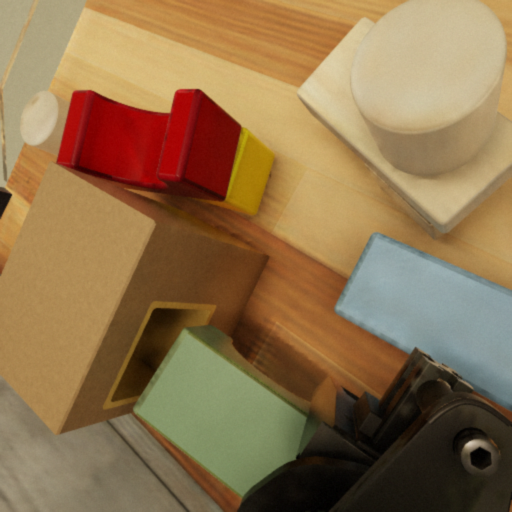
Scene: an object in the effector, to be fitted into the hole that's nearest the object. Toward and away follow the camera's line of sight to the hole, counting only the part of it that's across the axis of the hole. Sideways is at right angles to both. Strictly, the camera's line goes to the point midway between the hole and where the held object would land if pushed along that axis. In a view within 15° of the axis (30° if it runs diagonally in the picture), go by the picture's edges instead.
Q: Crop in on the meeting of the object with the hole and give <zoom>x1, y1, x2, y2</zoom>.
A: <zoom>60, 220, 340, 500</zoom>
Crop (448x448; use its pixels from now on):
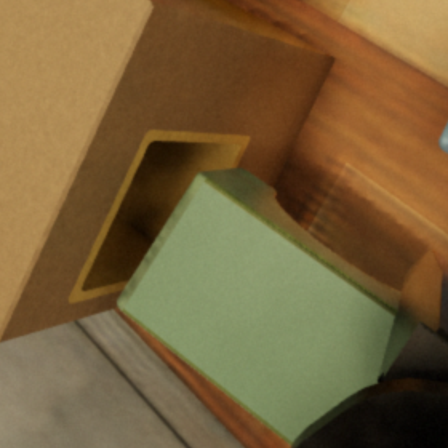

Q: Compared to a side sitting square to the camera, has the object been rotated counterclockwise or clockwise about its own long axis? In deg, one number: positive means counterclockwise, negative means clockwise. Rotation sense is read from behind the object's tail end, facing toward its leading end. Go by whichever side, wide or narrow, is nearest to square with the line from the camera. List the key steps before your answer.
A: Across its leading end, its midline runs from [144, 288] to [220, 167]
Square to the camera, that would run from [136, 290] to [226, 169]
So it's rolled about 18° counterclockwise
So: 18

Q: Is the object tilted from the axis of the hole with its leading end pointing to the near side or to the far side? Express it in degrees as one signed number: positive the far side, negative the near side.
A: -14

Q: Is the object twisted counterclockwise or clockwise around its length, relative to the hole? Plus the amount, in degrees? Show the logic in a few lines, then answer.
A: Across its leading end, its midline runs from [144, 288] to [220, 167]
Matched to the hole, that would run from [148, 285] to [217, 168]
So it's rolled about 7° clockwise
So: 7° clockwise

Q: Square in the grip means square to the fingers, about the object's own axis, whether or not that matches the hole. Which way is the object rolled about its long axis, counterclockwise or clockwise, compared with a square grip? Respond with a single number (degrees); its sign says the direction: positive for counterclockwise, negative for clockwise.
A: -8

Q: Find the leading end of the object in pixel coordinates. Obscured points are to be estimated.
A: [182, 227]

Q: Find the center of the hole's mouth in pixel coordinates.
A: [168, 210]

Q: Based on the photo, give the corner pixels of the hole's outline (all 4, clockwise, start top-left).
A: [150, 140], [243, 143], [183, 266], [79, 292]

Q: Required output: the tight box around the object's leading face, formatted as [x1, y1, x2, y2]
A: [110, 165, 241, 304]

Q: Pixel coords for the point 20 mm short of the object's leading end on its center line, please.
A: [260, 285]

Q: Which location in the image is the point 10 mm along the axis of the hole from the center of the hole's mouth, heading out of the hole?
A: [202, 236]

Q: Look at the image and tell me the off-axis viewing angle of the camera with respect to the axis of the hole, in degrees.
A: 60

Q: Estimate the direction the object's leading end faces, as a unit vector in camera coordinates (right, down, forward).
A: [-0.82, -0.52, 0.23]

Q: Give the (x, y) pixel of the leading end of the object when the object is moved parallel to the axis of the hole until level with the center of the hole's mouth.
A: [166, 214]
